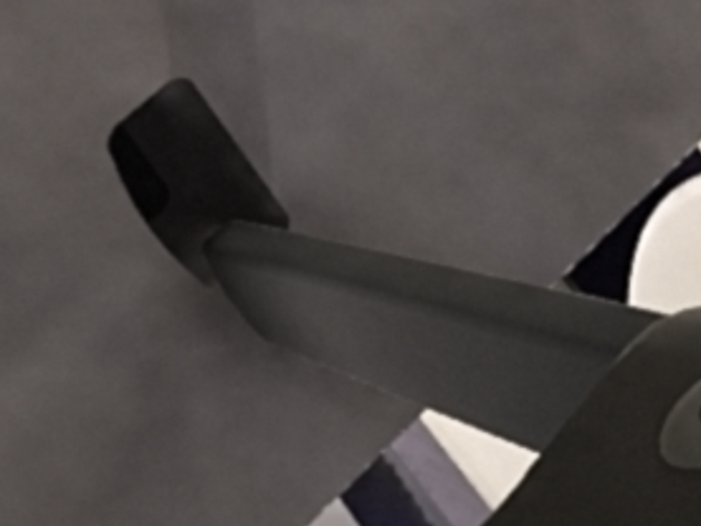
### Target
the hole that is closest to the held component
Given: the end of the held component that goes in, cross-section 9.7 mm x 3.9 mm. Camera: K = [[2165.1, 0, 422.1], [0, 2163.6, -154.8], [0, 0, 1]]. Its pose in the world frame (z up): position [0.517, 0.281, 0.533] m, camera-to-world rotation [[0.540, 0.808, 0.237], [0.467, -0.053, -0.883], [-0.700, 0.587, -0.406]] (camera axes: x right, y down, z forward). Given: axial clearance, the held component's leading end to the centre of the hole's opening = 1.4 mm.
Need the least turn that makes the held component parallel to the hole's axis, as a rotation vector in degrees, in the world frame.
[-1, 0, -1]
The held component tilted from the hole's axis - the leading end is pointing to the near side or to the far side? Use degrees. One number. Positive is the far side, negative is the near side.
1
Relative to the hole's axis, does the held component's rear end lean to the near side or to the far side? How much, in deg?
1° to the near side
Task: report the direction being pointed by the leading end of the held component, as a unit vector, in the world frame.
[0.01, -1.00, -0.02]
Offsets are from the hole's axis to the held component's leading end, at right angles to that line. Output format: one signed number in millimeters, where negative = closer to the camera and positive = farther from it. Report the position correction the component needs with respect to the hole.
-4.5
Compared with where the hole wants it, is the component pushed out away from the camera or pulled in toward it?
Pushed out
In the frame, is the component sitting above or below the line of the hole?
Below
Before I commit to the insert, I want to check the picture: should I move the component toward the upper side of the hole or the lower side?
Move it toward the upper side in the picture.
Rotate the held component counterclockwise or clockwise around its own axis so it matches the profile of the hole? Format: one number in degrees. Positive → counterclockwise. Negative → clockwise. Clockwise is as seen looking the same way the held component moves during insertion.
1
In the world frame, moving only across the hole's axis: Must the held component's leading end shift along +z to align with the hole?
no
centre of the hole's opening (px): [195, 188]
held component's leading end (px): [241, 279]
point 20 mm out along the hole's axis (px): [321, 217]
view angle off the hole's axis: 23°
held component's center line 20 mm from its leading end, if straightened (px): [374, 321]
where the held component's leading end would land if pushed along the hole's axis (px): [233, 277]
